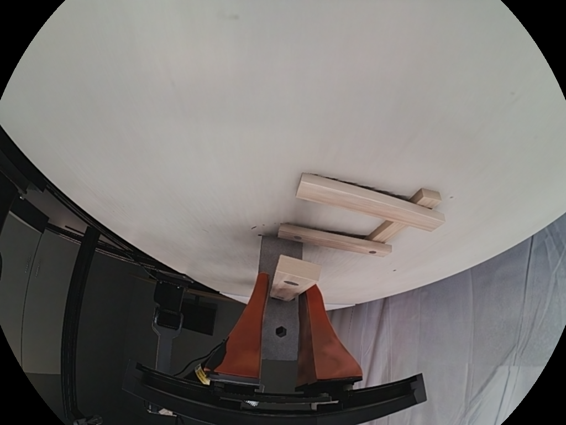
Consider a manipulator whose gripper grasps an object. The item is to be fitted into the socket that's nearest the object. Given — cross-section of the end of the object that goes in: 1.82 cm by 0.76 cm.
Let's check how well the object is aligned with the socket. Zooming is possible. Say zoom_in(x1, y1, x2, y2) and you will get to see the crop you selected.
zoom_in(240, 240, 340, 340)
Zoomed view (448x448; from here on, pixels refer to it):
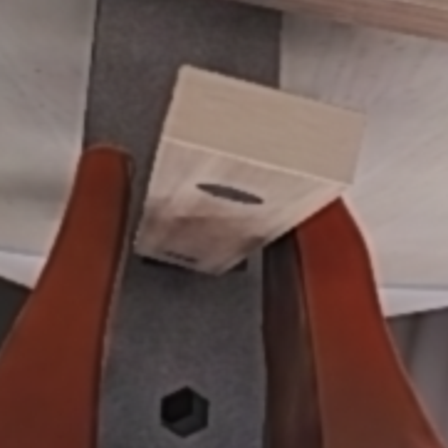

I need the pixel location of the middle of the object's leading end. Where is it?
(180, 247)

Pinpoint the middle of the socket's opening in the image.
(196, 242)

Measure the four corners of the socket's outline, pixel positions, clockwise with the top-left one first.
(146, 212), (249, 220), (246, 272), (142, 264)

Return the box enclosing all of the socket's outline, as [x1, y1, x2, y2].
[142, 212, 249, 272]

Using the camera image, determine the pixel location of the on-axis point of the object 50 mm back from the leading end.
(202, 214)

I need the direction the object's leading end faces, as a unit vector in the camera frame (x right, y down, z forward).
[-0.08, 0.47, 0.88]

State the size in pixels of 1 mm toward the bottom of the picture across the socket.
4.7

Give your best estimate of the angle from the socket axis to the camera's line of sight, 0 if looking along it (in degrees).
8 deg

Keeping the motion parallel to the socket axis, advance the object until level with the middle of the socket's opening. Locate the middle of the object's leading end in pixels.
(178, 248)

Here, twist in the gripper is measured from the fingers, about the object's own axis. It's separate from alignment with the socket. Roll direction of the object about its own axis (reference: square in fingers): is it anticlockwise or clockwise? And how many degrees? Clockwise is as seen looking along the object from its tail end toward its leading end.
clockwise, 11 deg

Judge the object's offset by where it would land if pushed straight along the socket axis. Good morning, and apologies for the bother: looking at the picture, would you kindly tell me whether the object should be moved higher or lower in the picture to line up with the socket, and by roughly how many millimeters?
Higher, by 1.3 mm

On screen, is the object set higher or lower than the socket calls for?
lower

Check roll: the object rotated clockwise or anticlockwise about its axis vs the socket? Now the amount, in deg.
clockwise, 11 deg

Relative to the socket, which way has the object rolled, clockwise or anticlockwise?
clockwise

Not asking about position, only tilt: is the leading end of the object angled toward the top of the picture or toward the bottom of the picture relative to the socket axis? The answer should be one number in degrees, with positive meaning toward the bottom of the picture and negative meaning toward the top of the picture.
1

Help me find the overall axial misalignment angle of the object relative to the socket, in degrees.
1 deg
